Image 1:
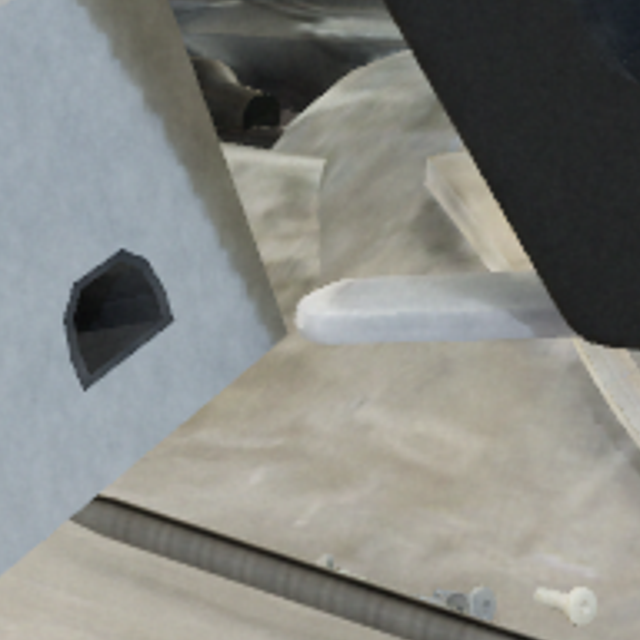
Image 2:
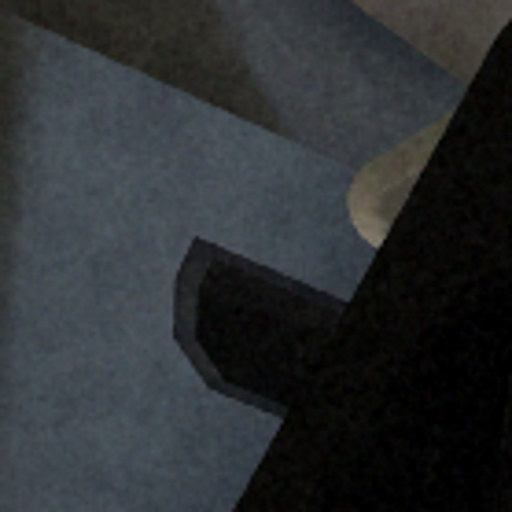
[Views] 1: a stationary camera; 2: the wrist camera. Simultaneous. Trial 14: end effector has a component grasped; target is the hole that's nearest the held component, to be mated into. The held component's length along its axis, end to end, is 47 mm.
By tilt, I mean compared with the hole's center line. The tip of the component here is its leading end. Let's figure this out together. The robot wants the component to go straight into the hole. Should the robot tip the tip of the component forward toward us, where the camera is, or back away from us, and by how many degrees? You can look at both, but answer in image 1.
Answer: Back away from us, 2.7 degrees.
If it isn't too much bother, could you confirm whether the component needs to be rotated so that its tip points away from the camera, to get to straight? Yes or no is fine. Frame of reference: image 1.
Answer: Yes
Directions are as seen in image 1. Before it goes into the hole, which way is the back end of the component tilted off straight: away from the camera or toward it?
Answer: The back end is tilted 2.7° away from the camera.
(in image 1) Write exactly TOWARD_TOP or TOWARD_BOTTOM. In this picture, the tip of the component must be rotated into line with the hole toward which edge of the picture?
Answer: TOWARD_BOTTOM
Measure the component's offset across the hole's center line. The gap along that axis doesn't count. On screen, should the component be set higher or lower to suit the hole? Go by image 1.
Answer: higher
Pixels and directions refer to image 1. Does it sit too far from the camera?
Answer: Yes.
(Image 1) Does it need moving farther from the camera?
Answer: No.
